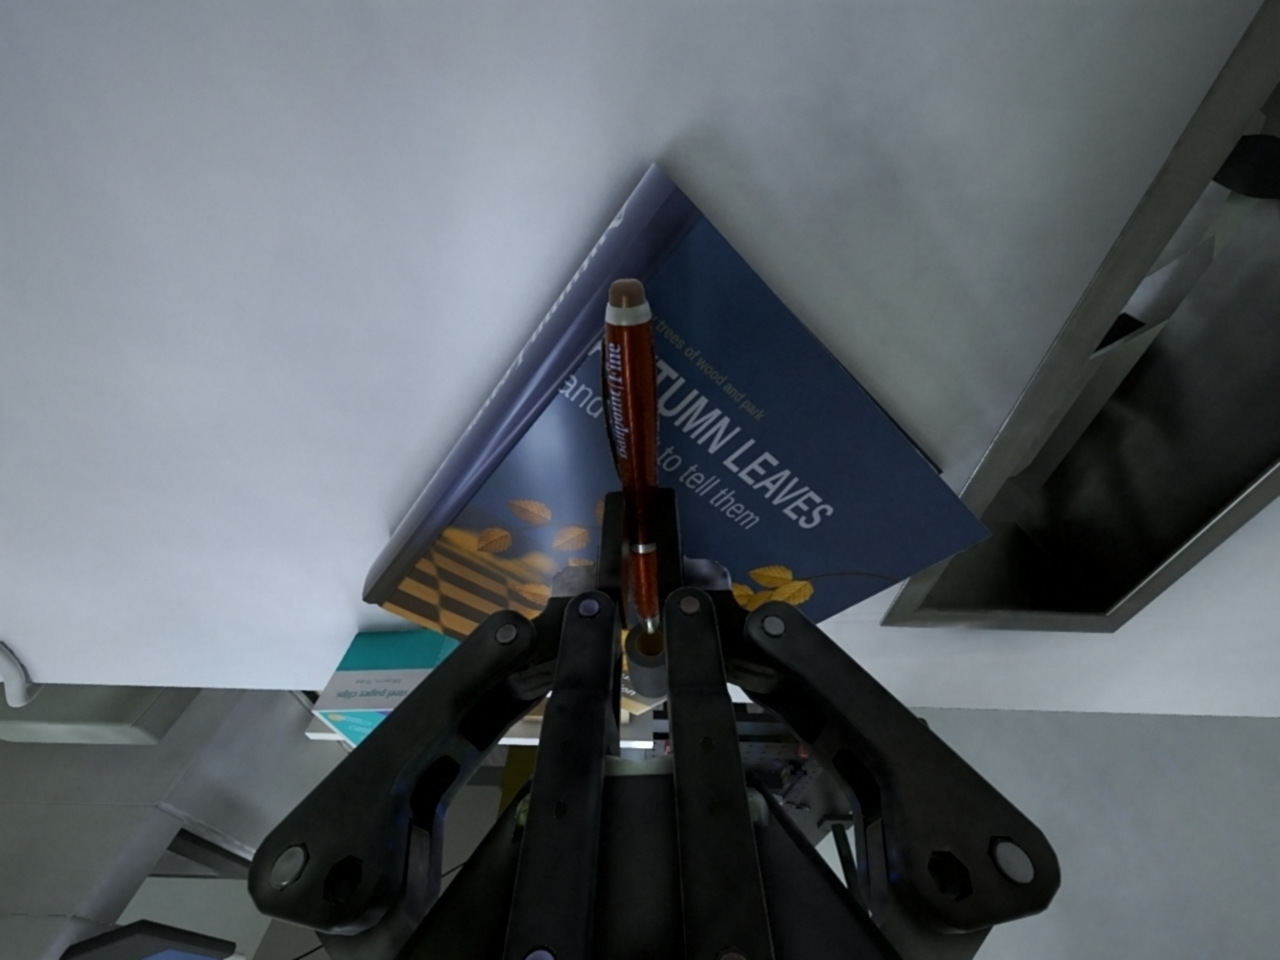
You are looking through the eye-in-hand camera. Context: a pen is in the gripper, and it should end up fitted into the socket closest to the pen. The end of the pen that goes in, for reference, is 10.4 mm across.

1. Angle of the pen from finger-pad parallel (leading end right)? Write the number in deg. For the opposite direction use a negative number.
0
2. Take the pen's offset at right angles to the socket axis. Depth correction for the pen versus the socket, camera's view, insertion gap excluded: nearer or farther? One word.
nearer
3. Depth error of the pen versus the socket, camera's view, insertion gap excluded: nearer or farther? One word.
farther
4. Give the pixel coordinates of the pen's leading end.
[650, 630]
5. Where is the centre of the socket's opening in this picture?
[650, 642]
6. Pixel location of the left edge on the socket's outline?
[636, 644]
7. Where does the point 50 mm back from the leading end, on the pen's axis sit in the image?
[643, 546]
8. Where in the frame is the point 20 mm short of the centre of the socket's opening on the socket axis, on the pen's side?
[648, 613]
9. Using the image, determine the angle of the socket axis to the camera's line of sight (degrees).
32°
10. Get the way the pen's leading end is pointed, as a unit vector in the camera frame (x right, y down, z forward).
[0.06, 0.79, 0.61]
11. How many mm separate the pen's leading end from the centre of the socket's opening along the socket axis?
2.9 mm
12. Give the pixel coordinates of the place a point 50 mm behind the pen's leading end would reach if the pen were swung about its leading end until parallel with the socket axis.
[643, 545]
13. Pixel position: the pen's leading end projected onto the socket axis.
[650, 638]
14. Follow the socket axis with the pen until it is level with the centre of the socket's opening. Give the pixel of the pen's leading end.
[650, 634]
